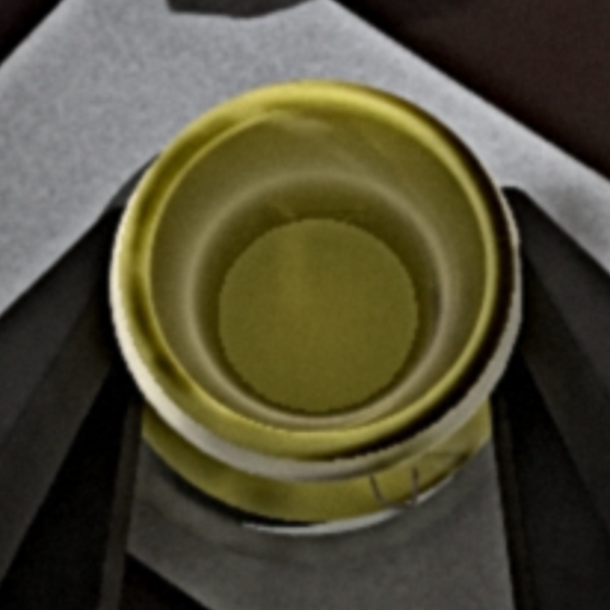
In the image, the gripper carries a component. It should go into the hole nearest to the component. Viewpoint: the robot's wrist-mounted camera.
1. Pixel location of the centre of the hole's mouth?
[308, 329]
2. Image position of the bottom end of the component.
[317, 317]
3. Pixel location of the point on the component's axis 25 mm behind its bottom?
[315, 303]
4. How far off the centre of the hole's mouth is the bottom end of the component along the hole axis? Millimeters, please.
Unclear when looking along the axis: probably 0 to 9 mm. A look from the side would settle it.
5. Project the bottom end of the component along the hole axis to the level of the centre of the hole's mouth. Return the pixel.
[312, 323]
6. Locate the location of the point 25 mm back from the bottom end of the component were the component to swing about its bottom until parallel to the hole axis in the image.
[348, 282]
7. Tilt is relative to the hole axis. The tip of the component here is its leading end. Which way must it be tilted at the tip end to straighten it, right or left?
left
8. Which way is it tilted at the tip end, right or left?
right
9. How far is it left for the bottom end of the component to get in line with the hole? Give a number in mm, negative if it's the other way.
0.5
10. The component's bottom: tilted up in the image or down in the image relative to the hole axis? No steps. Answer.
up
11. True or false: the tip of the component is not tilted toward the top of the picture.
False
